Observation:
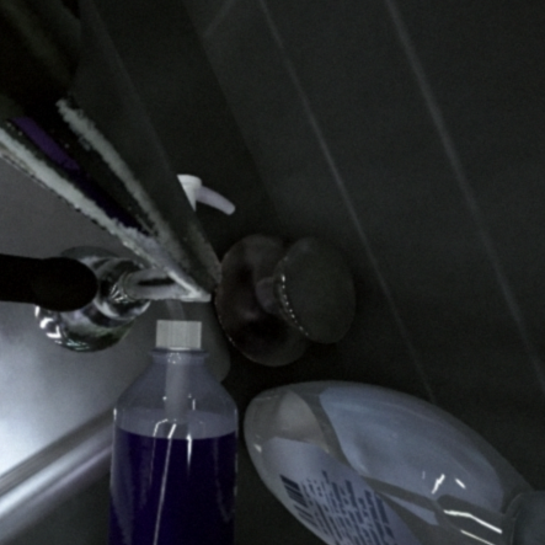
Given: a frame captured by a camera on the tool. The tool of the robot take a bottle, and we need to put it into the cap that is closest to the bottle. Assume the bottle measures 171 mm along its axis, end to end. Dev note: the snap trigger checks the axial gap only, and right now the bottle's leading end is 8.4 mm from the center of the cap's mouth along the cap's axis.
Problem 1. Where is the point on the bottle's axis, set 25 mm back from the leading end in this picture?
[177, 385]
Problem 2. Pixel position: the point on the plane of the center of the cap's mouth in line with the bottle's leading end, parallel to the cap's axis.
[180, 300]
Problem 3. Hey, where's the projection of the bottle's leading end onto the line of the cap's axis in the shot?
[179, 320]
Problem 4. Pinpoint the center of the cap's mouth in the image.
[180, 300]
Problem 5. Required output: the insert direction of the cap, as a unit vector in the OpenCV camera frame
[0.04, -0.99, 0.10]
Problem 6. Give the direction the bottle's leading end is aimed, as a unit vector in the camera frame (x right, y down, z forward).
[0.04, -0.99, 0.12]
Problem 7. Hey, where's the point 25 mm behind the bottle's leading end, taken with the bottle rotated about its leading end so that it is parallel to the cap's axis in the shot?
[177, 385]
